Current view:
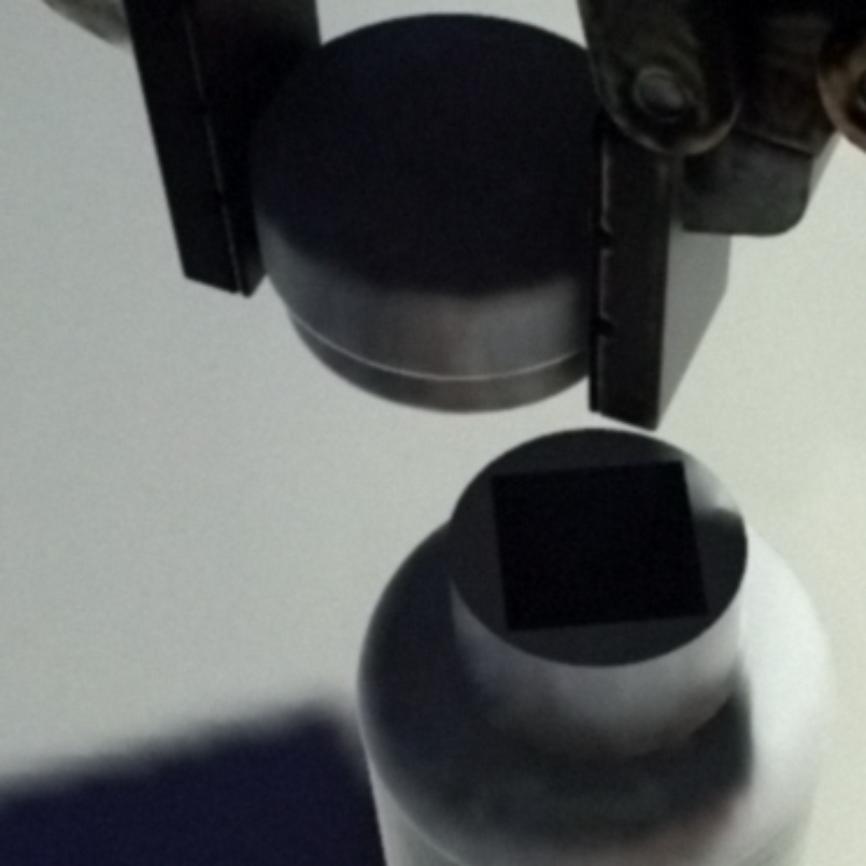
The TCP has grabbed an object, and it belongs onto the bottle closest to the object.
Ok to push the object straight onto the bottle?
Not yet. Shift the object 1.3 cm to the right and 1.9 cm nearer to the camera. Then push it straight on.
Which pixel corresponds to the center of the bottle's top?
(597, 543)
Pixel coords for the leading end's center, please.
(462, 278)
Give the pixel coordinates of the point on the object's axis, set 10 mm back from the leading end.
(458, 203)
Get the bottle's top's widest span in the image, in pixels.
302
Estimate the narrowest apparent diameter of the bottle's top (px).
238
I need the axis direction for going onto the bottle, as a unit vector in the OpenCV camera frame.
[-0.05, 0.50, 0.87]
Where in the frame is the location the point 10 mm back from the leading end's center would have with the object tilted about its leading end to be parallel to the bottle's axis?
(456, 203)
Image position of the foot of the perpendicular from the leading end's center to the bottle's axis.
(597, 421)
